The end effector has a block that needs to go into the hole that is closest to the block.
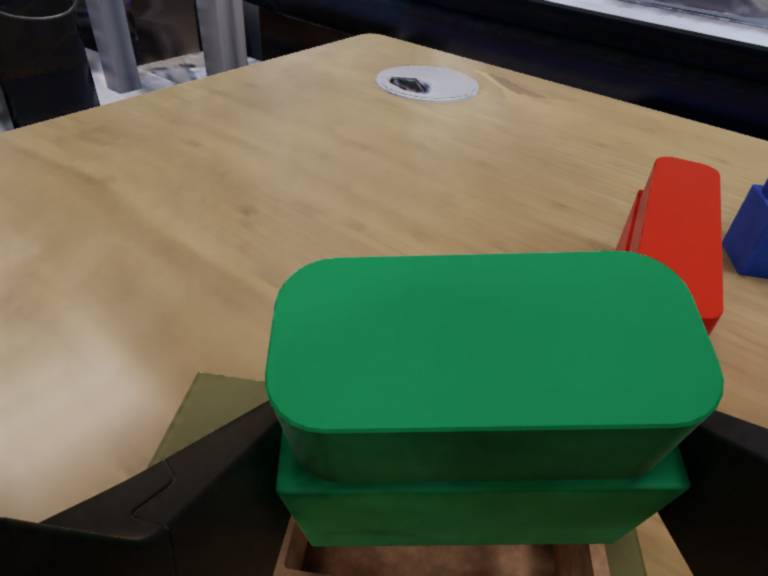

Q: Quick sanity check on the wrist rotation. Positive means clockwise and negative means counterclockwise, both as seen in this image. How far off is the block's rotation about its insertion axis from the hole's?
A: -8°

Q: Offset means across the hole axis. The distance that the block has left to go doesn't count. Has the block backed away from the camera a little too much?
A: Yes

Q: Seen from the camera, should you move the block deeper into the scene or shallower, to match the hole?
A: Shallower

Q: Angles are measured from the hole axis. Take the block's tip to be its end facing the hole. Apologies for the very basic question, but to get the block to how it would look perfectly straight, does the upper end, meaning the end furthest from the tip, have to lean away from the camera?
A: Yes

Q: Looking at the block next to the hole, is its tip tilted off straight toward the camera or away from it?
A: Its tip is tilted off away from the camera.
